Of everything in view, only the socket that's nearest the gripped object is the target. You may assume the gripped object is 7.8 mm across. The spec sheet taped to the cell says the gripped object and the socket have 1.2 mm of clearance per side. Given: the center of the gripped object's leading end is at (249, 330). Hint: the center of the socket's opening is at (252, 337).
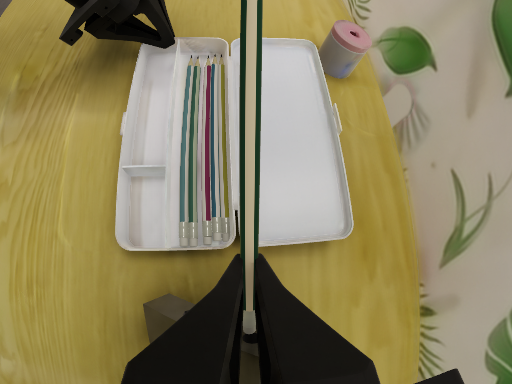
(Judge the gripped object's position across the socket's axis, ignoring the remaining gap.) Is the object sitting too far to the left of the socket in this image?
Yes
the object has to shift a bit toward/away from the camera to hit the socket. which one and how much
toward, 2.7 mm
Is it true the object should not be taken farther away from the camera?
Yes
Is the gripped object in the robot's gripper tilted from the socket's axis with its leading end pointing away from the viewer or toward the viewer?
away
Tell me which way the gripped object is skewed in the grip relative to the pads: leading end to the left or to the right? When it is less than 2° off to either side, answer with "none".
none
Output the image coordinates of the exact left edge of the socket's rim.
(242, 337)
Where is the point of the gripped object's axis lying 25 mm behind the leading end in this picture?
(249, 296)
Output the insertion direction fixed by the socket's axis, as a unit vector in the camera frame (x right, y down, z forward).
[-0.01, 1.00, 0.06]
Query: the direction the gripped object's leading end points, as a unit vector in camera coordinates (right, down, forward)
[-0.01, 0.94, 0.34]
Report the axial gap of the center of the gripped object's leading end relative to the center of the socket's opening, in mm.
3.2
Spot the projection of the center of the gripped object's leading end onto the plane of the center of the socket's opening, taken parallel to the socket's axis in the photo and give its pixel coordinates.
(249, 335)
